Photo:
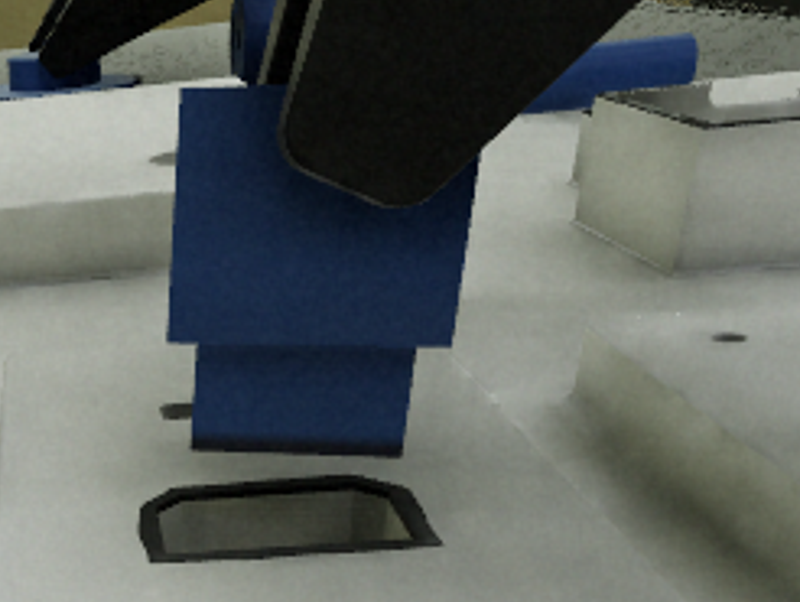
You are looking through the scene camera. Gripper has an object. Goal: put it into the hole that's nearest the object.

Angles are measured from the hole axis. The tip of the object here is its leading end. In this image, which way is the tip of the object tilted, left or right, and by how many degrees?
Left, 3 degrees

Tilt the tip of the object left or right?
Right

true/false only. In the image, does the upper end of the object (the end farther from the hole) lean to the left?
false

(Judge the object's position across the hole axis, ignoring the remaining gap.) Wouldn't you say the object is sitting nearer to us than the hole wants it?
No

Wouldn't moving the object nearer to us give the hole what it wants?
Yes

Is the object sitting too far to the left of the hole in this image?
No

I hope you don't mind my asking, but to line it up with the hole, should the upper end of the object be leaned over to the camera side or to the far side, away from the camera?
Camera side

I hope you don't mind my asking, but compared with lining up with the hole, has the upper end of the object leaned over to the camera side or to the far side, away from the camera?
Far side
